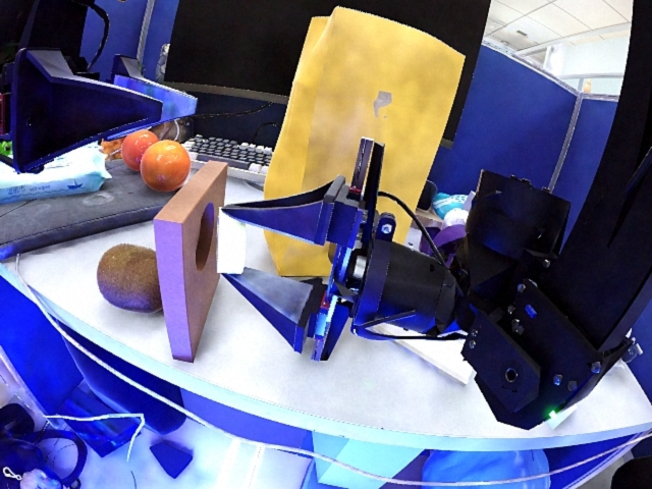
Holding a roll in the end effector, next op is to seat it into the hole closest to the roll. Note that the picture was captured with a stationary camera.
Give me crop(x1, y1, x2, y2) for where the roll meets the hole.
crop(160, 170, 280, 290)
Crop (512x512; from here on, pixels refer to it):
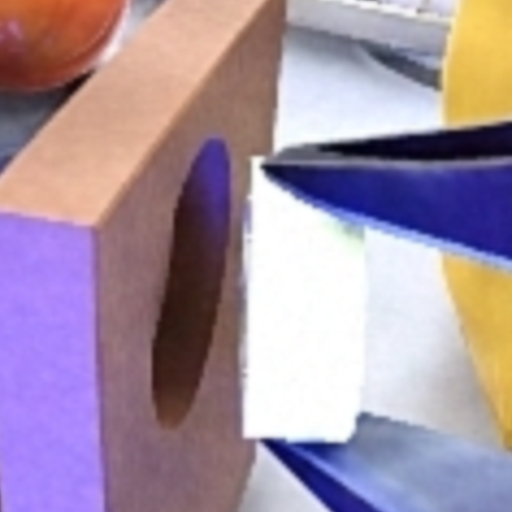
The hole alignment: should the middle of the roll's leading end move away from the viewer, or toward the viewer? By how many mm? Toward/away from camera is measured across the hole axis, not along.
Can't tell exactly from this view: probably between 12 mm toward and 3 mm away. A closer look or another angle would help.
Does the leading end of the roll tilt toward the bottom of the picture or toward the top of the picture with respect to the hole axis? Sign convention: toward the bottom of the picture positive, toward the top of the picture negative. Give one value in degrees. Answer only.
7
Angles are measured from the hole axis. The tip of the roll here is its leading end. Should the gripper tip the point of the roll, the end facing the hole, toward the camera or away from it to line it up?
Away from it
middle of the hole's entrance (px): [193, 284]
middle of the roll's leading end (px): [243, 296]
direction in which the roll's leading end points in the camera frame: [-0.92, -0.03, -0.38]
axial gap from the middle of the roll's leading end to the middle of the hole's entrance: 9 mm
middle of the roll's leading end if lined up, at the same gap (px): [244, 292]
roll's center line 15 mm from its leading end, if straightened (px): [331, 311]
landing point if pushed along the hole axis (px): [192, 288]
